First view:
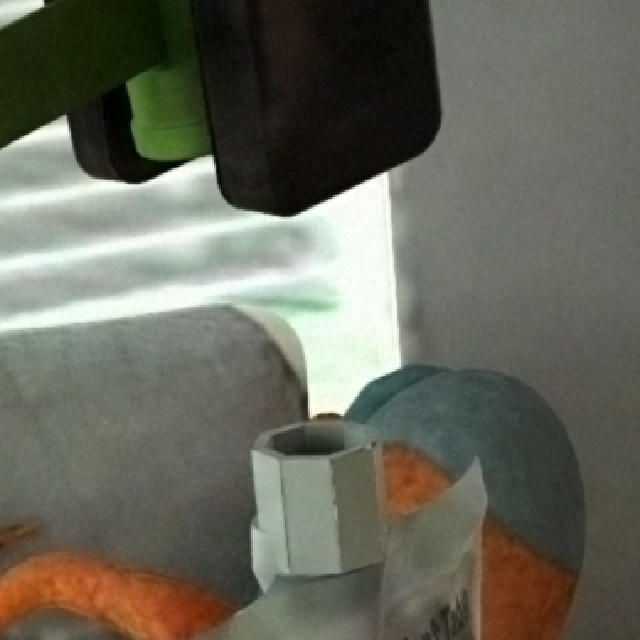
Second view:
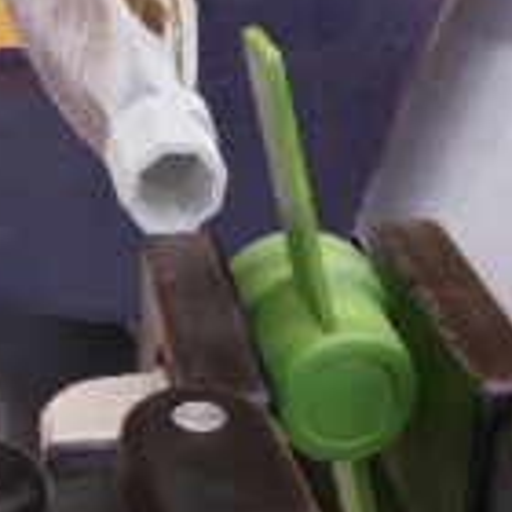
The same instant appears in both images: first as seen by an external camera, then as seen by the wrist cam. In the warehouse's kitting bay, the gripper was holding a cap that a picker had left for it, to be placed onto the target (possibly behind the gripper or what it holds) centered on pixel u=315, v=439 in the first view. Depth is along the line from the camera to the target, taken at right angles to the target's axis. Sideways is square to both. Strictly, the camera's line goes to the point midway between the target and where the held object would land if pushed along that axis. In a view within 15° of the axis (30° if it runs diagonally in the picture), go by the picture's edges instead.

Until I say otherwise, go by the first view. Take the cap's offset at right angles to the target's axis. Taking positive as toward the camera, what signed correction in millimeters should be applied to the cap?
+2.4 mm
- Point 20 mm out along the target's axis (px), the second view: (211, 279)
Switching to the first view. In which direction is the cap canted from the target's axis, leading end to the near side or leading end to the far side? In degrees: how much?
Far side, 6 degrees
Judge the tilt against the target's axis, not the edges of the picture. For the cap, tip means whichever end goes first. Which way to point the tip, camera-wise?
Toward the camera.
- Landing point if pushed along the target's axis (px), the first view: (260, 436)
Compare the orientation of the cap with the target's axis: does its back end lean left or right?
Left
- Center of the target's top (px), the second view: (174, 189)
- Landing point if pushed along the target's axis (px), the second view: (220, 167)
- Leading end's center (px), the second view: (289, 314)
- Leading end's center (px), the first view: (231, 128)
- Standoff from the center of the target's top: 31.5 mm
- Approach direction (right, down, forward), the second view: [-0.09, -0.59, 0.80]
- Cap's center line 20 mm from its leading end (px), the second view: (350, 402)
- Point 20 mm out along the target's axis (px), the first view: (299, 243)
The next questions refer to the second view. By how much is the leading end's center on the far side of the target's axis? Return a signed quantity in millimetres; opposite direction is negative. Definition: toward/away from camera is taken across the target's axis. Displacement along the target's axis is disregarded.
-0.2
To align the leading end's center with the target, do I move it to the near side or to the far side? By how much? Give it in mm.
Far side, 0.2 mm
